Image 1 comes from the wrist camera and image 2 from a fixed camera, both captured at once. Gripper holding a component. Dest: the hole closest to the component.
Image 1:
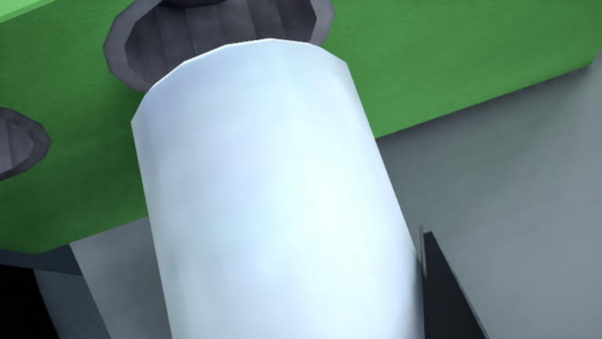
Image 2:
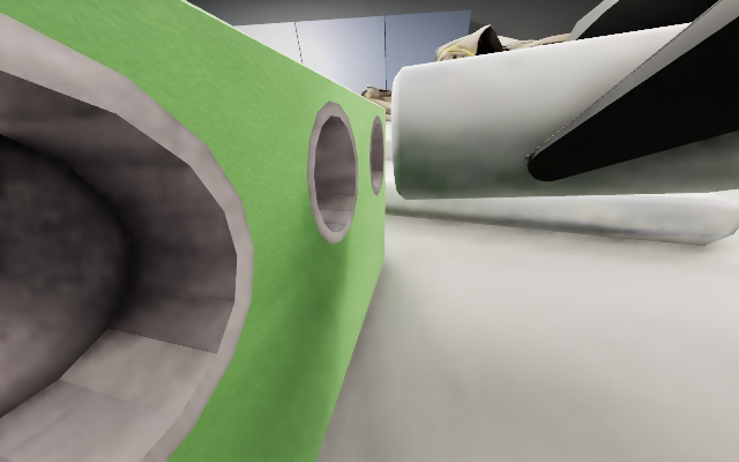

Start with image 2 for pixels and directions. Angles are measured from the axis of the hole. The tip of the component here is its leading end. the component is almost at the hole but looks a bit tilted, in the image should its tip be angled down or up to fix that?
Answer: its tip should be angled up.
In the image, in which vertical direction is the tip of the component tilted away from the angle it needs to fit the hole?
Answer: Down
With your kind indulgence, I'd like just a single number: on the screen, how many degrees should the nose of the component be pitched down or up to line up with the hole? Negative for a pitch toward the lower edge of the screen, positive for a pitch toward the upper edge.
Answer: +4°
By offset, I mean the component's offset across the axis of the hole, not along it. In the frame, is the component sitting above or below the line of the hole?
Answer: Above
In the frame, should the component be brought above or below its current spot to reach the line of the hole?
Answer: Below
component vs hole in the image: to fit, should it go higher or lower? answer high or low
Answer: low
